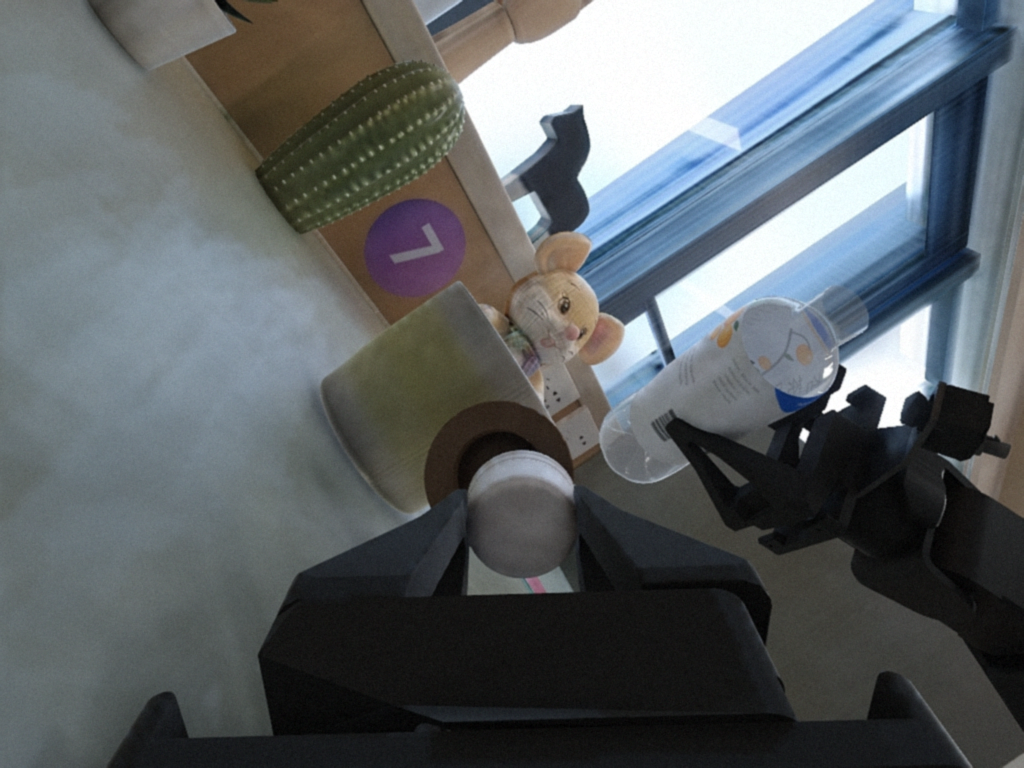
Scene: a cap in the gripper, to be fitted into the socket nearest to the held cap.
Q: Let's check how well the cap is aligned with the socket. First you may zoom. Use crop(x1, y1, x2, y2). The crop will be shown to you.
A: crop(380, 350, 670, 640)
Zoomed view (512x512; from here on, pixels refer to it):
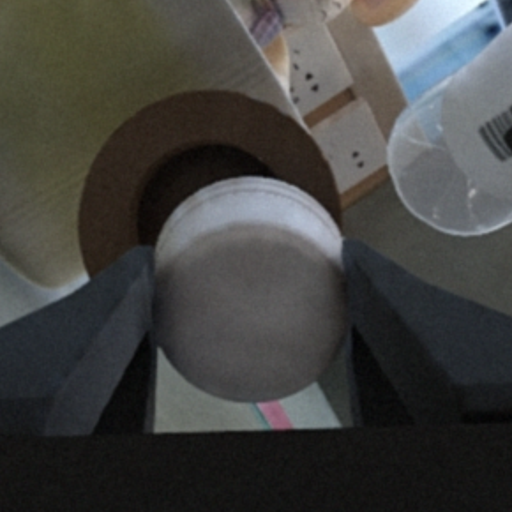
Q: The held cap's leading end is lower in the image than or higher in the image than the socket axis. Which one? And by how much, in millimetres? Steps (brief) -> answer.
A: Leading end at (250, 267), socket at (208, 221)
Gap along the axis ≈ 37.2 mm
Pushed straight in, it lands at (262, 263)
Its miss has a component of 42.2 px down in the image
Scale that way ≈ 5.16 px/mm
Offset = 42.2 / 5.16 = 8.2 mm
Answer: 8.2 mm lower
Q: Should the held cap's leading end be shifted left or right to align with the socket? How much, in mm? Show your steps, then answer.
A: Leading end at (250, 267), socket at (208, 221)
Gap along the axis ≈ 37.2 mm
Pushed straight in, it lands at (262, 263)
Its miss has a component of 53.7 px right
Scale that way ≈ 5.08 px/mm
Offset = 53.7 / 5.08 = 10.6 mm
Answer: 10.6 mm left
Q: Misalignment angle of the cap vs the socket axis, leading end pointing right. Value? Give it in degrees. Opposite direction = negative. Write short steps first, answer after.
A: Leading end at (250, 267)
10 mm back along its center line: (251, 295)
If it were straight, that would be at (245, 268)
The difference has a component of 4.9 px right
At about 6.49 px/mm, that's 4.9 / 6.49 = 0.8 mm
Its rear end leans asin(0.8 / 10) = 5° that way, so its leading end points left
Answer: -5
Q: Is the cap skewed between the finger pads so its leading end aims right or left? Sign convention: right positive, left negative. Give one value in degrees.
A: 0
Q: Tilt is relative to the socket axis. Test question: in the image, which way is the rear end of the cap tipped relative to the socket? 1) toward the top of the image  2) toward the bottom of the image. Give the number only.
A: 2
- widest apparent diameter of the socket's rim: 165 px
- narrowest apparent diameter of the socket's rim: 161 px
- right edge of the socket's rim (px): (290, 220)
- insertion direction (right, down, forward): [0.08, 0.16, 0.98]
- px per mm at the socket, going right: 5.0
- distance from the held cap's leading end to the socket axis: 13.4 mm
